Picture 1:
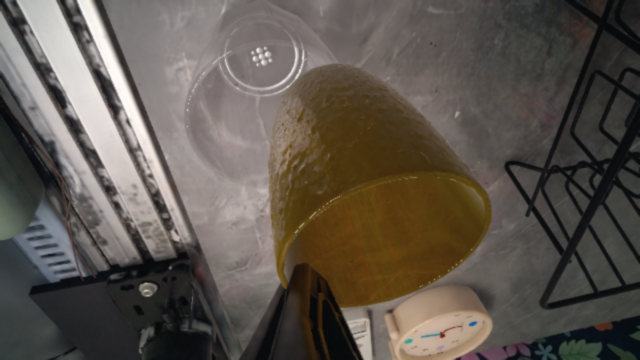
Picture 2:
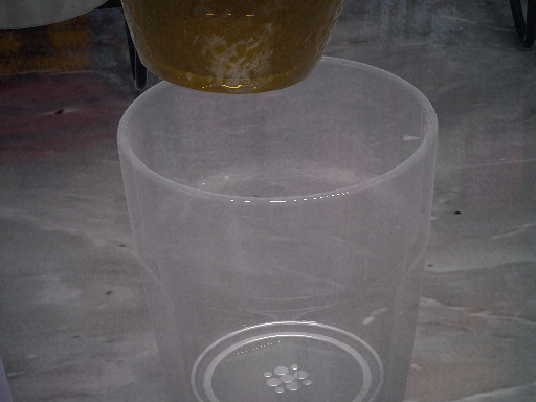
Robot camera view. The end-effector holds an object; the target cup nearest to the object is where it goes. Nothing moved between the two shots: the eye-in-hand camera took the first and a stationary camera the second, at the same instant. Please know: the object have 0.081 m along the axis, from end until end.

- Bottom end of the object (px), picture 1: (329, 109)
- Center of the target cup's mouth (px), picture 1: (274, 124)
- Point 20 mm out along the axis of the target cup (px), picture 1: (279, 148)
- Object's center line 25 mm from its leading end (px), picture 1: (343, 143)
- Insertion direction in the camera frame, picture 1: [-0.18, -0.63, 0.75]
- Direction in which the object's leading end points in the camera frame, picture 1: [-0.22, -0.70, 0.68]
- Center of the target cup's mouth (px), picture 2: (277, 121)
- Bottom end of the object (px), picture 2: (228, 59)
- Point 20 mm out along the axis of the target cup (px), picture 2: (274, 52)
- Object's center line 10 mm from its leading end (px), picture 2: (230, 24)
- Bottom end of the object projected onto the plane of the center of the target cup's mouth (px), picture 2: (229, 82)
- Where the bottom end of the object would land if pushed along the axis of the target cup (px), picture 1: (326, 102)
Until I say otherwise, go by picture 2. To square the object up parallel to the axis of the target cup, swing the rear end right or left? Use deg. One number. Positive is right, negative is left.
-5
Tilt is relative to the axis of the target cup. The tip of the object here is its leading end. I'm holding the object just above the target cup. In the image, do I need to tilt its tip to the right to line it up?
Yes
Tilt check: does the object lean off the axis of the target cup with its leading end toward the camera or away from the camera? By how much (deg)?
Toward, 3 deg
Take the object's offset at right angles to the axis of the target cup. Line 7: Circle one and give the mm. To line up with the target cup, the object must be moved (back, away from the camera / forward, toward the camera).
Forward, toward the camera, 24.7 mm
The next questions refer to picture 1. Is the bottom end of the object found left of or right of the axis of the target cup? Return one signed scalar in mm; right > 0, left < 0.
+27.3
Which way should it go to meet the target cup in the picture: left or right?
Left
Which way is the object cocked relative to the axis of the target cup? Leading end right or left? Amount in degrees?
Left, 1 deg
